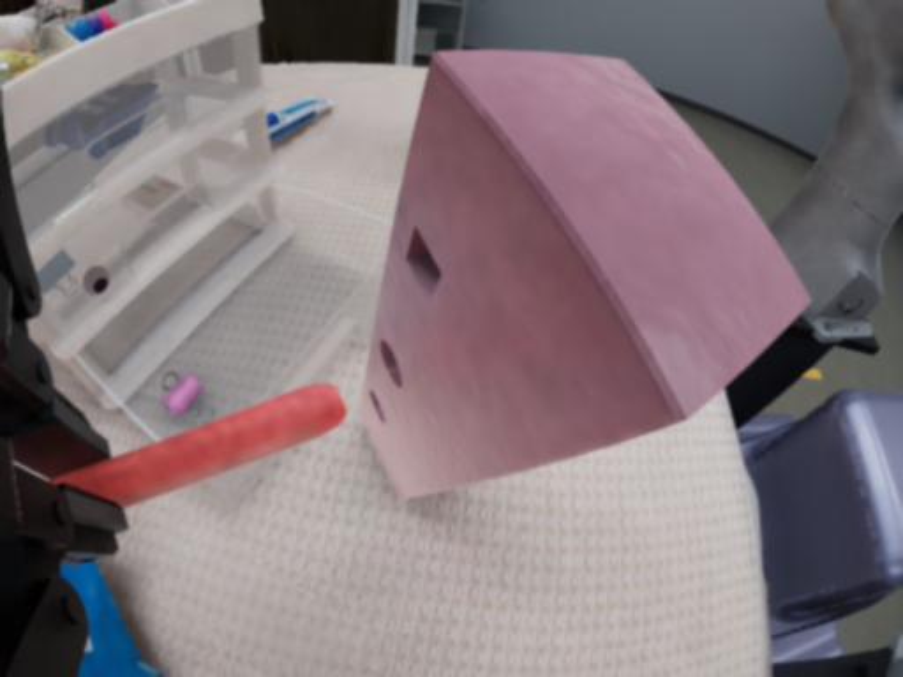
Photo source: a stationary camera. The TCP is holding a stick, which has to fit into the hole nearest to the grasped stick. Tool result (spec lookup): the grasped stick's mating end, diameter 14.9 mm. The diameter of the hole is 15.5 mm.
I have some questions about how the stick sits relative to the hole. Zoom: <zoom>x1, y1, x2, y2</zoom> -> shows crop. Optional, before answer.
<zoom>100, 170, 450, 520</zoom>
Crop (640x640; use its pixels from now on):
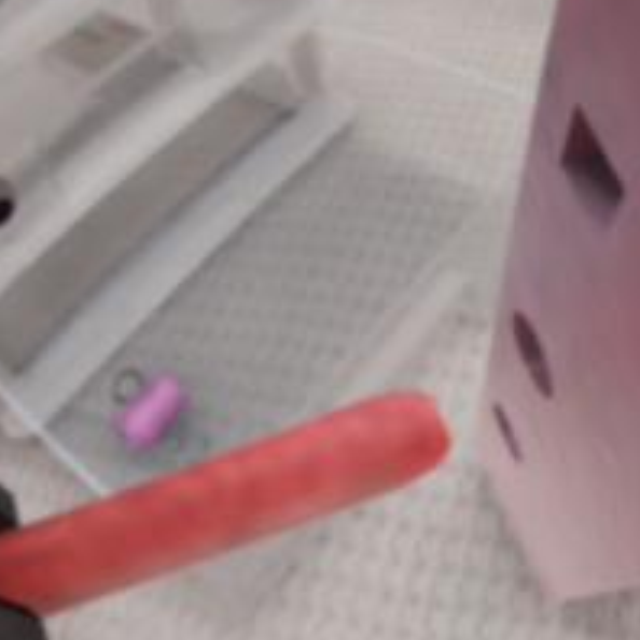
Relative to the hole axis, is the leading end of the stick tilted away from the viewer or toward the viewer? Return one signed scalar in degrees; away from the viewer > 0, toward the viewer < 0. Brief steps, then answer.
Leading end at (440, 422)
50 mm back along its center line: (139, 529)
If it were straight, that would be at (146, 536)
The difference has a component of 4.2 px toward the viewer
At about 1.93 px/mm, that's 4.2 / 1.93 = 2.2 mm
Its rear end leans asin(2.2 / 50) = 3° that way, so its leading end points away from the viewer
Final answer: 3
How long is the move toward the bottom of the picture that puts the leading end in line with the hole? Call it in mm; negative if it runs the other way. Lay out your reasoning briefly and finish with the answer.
Leading end at (440, 422), hole at (531, 354)
Gap along the axis ≈ 18.3 mm
Pushed straight in, it lands at (547, 379)
Its miss has a component of 29.0 px toward the bottom of the picture
Scale that way ≈ 6.2 px/mm
Offset = 29.0 / 6.2 = 4.7 mm
Final answer: -4.7
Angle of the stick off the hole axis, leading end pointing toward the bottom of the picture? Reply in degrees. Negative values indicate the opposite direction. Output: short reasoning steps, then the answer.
Leading end at (440, 422)
50 mm back along its center line: (139, 529)
If it were straight, that would be at (146, 536)
The difference has a component of 9.0 px toward the top of the picture
At about 6.71 px/mm, that's 9.0 / 6.71 = 1.3 mm
Its rear end leans asin(1.3 / 50) = 1° that way, so its leading end points toward the bottom of the picture
Final answer: 1
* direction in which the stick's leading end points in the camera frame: [0.86, -0.30, 0.41]
